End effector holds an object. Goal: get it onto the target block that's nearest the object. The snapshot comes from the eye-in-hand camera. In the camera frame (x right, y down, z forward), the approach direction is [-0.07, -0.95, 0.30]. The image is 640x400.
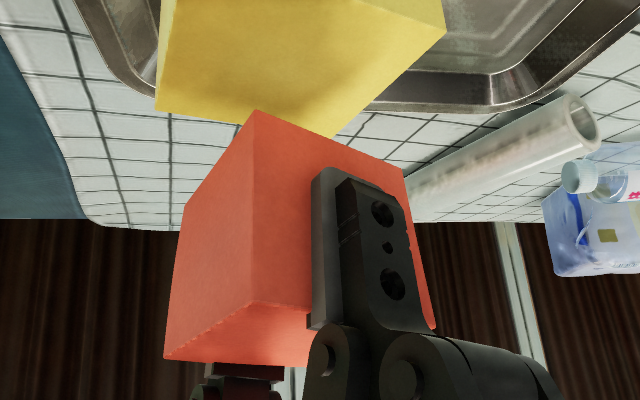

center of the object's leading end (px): (289, 187)
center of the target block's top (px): (284, 76)
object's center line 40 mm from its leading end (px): (293, 314)
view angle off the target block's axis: 55 degrees
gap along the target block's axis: 31.9 mm
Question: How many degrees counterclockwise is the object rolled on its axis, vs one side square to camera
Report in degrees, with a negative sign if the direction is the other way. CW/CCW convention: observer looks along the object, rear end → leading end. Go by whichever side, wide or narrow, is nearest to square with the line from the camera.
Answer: -32
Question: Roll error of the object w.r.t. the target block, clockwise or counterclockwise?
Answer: clockwise
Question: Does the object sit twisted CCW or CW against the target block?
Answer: It sits twisted 9° CW.
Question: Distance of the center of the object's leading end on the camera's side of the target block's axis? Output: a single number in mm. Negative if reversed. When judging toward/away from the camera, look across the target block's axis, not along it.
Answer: -12.1
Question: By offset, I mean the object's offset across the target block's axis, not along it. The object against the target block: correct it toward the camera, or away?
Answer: toward the camera
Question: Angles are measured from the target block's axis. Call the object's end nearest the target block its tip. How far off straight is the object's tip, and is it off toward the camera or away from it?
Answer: 15°, away from the camera
